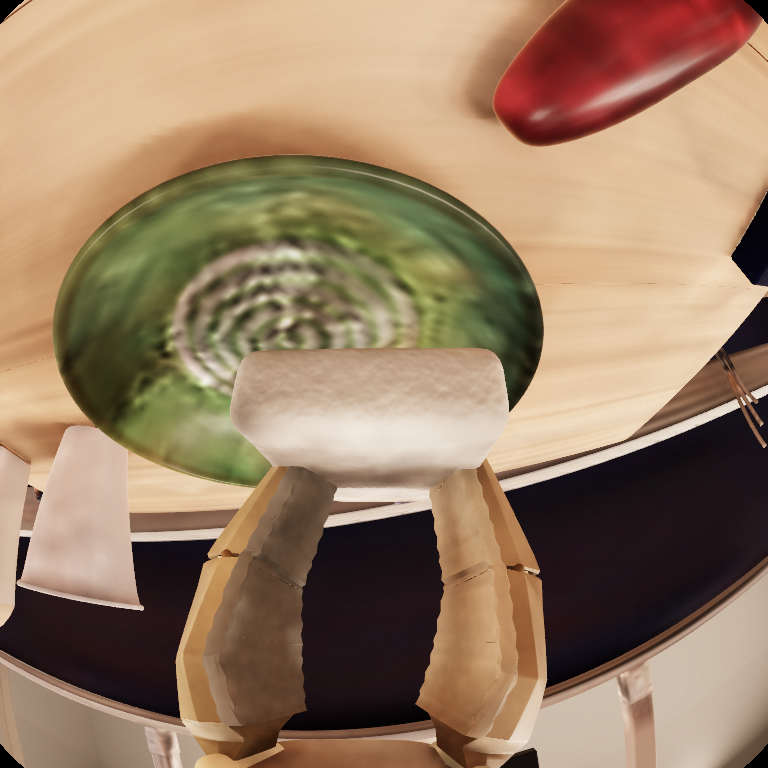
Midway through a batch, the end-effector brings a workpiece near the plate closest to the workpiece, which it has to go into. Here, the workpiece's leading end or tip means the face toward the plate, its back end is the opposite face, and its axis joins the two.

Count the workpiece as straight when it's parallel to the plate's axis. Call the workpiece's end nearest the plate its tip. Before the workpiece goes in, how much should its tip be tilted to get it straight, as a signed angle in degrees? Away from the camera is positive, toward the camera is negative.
+8°
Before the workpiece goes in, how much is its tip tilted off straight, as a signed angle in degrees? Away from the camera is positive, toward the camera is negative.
-8°
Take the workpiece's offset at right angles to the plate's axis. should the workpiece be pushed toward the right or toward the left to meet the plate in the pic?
toward the left
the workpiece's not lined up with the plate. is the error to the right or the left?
to the right
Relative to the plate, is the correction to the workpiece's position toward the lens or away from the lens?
Away from the lens
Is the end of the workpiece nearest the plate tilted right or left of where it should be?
right
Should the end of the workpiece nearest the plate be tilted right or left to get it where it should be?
left
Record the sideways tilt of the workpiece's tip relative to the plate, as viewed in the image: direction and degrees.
Right, 8°
